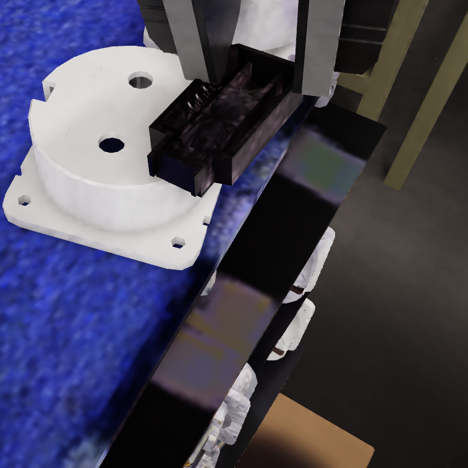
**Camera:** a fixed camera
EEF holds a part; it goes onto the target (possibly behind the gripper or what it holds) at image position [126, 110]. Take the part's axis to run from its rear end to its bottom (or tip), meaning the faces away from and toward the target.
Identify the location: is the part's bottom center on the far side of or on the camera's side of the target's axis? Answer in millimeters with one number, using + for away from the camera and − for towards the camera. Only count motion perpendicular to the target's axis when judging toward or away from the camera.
-7
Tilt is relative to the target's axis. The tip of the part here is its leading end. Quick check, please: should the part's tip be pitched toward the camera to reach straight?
No
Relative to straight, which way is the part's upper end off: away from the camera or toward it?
Its upper end is off away from the camera.
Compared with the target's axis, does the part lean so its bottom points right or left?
right
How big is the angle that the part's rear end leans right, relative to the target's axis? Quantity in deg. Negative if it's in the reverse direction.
-7.0
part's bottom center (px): [224, 131]
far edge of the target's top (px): [136, 44]
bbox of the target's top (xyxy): [27, 44, 225, 187]
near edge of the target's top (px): [115, 187]
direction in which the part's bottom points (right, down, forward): [0.14, 0.62, 0.78]
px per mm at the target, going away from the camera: 3.4
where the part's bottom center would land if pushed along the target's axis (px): [222, 142]
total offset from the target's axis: 21 mm
